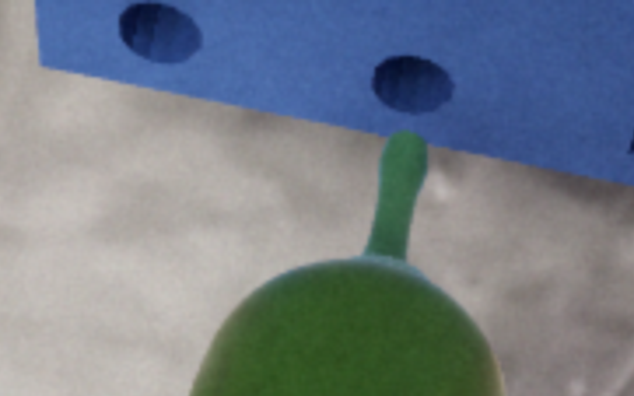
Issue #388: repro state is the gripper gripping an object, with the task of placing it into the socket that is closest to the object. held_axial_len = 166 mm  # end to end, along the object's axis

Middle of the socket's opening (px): [412, 85]
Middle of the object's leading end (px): [406, 148]
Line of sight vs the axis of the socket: 50.1°
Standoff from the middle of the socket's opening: 0.0119 m
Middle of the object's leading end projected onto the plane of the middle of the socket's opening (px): [420, 54]

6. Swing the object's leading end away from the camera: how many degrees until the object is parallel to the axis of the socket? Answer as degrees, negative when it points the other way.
-15.4

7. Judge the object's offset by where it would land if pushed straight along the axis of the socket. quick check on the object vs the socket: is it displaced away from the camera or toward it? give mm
toward the camera, 4.9 mm

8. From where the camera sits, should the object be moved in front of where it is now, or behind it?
behind
